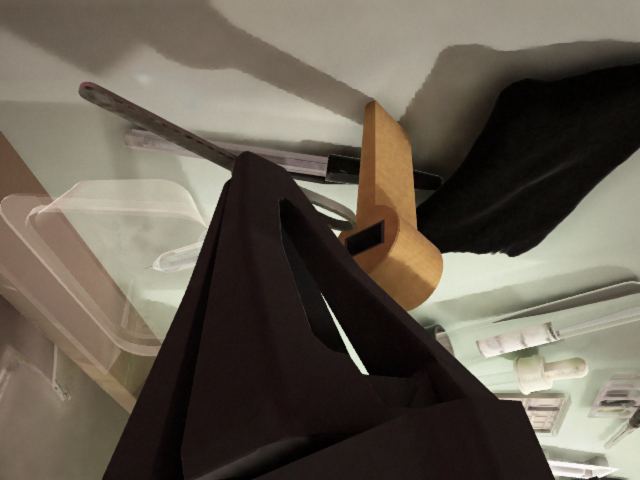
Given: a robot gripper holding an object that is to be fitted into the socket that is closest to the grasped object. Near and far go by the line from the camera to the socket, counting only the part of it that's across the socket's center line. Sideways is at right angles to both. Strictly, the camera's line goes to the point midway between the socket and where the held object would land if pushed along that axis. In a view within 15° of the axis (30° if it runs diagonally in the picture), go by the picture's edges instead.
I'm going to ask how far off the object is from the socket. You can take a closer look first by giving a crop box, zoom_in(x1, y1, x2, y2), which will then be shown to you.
zoom_in(300, 170, 400, 270)
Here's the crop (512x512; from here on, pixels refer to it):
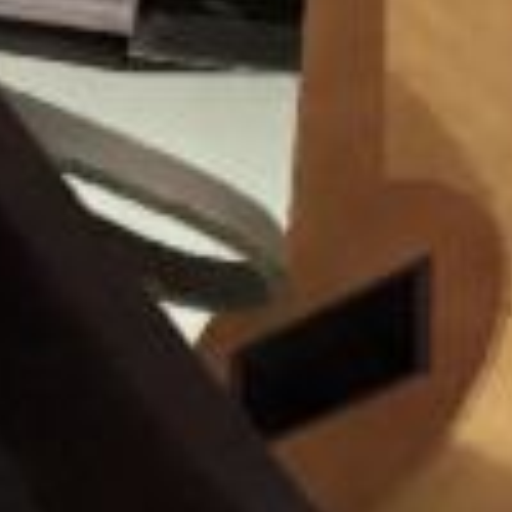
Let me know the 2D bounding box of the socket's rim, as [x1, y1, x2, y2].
[237, 268, 416, 452]
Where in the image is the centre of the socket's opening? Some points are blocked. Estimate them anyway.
(326, 360)
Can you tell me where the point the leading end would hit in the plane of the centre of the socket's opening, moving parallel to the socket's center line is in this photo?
(318, 322)
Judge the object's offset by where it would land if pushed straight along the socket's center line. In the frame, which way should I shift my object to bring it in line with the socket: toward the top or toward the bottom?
bottom
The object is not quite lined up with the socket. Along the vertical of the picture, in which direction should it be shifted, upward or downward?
Downward
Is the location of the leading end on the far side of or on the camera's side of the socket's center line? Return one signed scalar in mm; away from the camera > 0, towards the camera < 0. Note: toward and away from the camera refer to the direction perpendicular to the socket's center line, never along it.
3.0
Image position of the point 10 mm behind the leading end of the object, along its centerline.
(153, 225)
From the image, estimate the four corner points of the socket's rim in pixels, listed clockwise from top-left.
(243, 353), (416, 268), (415, 369), (237, 452)
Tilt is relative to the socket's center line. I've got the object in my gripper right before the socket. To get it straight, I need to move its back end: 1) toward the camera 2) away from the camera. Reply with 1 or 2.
2
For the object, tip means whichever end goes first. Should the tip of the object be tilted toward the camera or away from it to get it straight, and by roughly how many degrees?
Toward the camera, 10°
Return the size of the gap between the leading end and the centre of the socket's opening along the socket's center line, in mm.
4.5 mm
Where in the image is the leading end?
(269, 283)
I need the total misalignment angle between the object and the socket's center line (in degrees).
13°
